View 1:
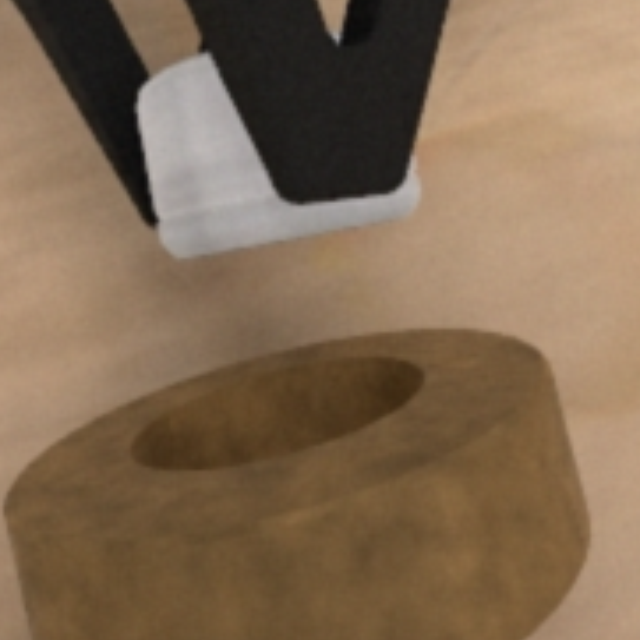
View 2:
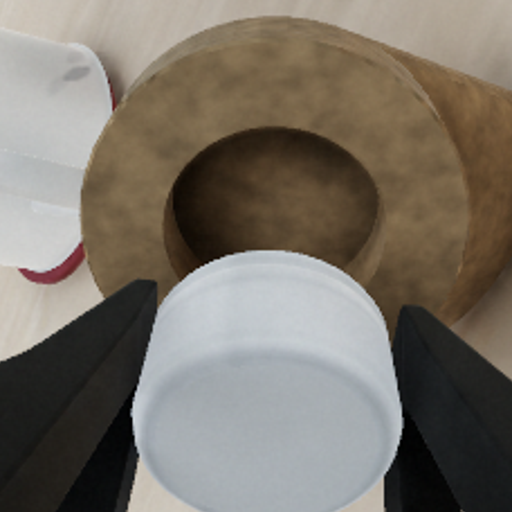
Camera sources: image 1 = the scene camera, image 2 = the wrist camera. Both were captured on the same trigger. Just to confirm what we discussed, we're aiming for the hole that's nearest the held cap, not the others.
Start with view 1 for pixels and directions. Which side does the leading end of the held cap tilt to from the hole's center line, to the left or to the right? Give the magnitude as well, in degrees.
3 degrees left

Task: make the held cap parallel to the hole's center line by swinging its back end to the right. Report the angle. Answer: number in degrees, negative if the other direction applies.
-3

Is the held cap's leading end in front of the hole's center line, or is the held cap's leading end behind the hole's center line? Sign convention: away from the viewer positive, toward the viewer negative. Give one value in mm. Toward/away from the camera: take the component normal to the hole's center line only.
4.4

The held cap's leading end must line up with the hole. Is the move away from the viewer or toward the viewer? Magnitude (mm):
4.4 mm toward

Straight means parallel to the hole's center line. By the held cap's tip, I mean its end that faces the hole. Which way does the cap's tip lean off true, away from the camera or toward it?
Toward
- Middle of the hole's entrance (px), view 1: (277, 405)
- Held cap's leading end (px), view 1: (294, 237)
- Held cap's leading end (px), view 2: (269, 340)
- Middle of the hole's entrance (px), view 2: (274, 233)
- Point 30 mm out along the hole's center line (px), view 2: (271, 338)
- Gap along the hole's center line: 18.1 mm
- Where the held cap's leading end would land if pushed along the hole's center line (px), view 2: (271, 278)
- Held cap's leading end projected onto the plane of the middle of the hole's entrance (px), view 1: (329, 381)
